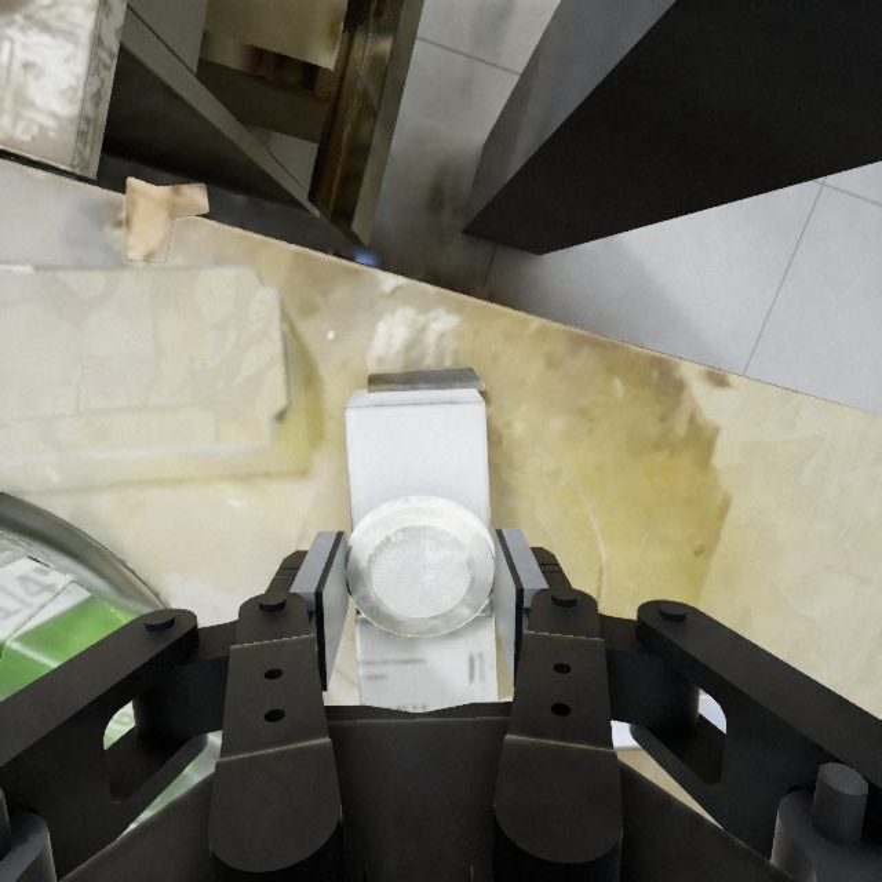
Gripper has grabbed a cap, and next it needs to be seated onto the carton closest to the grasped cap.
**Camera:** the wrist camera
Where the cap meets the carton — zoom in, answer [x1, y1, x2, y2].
[210, 340, 660, 790]
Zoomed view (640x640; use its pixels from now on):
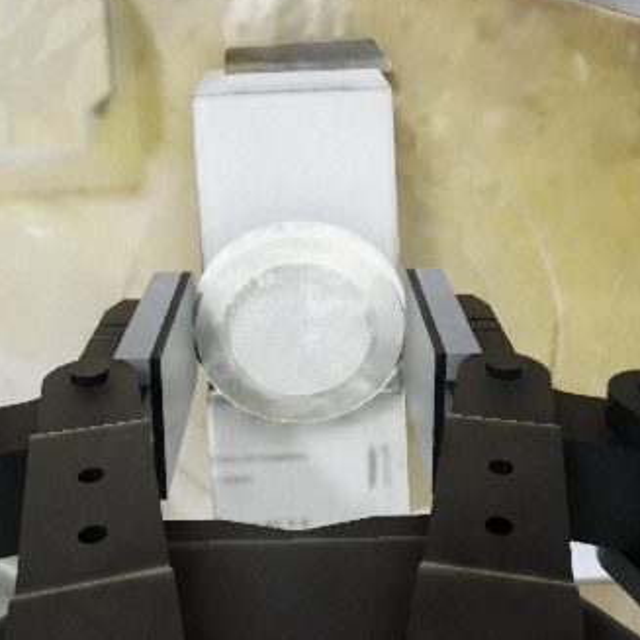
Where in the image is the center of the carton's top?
(301, 251)
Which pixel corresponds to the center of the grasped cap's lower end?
(300, 318)
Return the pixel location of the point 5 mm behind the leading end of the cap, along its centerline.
(300, 332)
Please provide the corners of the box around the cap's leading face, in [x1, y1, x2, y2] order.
[192, 219, 406, 409]
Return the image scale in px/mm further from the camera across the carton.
5.0
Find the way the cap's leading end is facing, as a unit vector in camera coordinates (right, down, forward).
[-0.03, -0.31, 0.95]
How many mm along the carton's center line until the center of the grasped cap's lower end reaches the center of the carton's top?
7.7 mm
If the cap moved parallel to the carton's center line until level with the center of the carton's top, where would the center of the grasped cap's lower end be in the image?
(299, 300)
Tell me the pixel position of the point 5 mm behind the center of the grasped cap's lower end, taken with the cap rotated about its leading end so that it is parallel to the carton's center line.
(300, 330)
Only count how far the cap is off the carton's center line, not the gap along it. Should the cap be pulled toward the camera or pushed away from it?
pulled
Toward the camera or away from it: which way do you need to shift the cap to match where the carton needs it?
Toward
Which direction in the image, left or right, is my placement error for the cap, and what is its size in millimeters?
Left, 1.1 mm
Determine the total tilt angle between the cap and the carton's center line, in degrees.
5.0°
